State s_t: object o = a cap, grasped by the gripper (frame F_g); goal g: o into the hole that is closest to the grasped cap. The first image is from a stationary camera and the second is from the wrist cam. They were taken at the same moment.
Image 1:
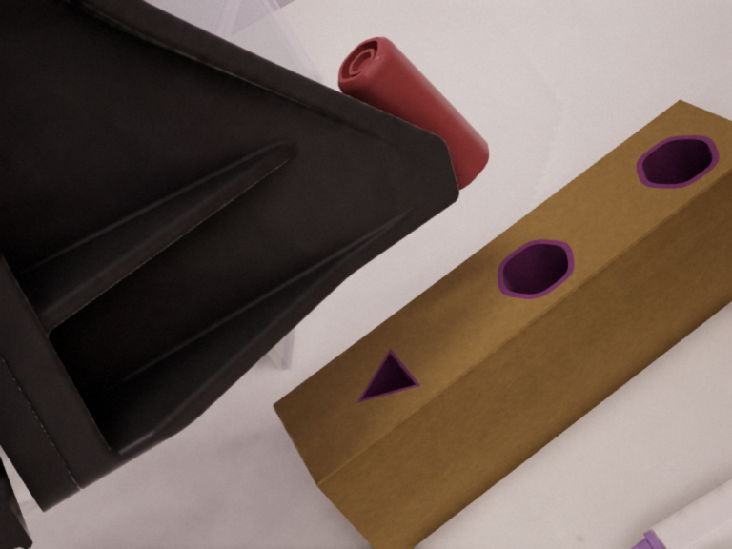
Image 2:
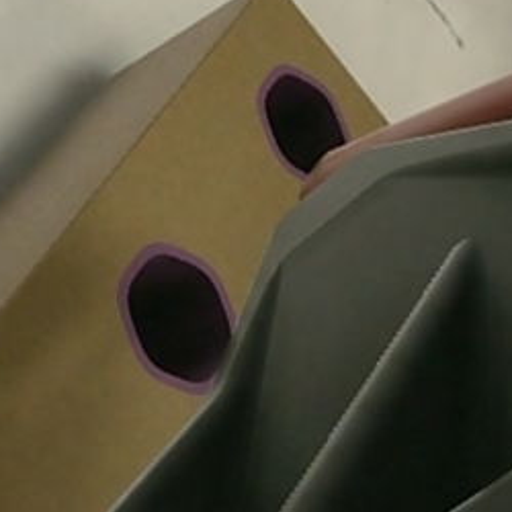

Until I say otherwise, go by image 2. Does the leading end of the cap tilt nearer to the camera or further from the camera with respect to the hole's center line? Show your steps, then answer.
Leading end at (353, 217)
10 mm back along its center line: (421, 190)
If it were straight, that would be at (435, 178)
The difference has a component of 14.9 px nearer to the camera
At about 6.24 px/mm, that's 14.9 / 6.24 = 2.4 mm
Its tail end leans asin(2.4 / 10) = 14° that way, so its leading end points further from the camera
=> Further
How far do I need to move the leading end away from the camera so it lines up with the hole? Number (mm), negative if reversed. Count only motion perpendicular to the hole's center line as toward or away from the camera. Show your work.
Image 2: leading end at (353, 217), hole at (180, 317)
Image 1: leading end at (463, 166), hole at (534, 268)
Let g be the gap along the axis, d the offset away from image 2's camera, and s the offset downward in image 2
s ≈ -1.8 mm
In image 2 it looks 18.2 mm out along the axis: 0.72 g + 0.7 d + 0.01 s = 18.2
In image 1 it looks -3.7 mm across the axis (right is positive): 1.0 d - 0.1 s = -3.7
Solving: g = 29.1 mm, d = -3.9 mm
=> 3.9
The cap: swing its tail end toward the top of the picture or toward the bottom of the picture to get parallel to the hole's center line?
Up
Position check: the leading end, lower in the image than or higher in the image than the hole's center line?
Higher
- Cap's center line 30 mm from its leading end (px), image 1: (361, 61)
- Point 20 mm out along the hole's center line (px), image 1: (501, 198)
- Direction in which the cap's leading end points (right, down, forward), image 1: [0.64, 0.53, 0.56]
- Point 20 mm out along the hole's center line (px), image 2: (314, 256)
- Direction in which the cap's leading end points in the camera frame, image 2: [-0.58, 0.25, 0.77]
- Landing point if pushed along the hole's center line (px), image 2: (150, 313)
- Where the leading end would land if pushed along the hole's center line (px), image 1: (515, 269)
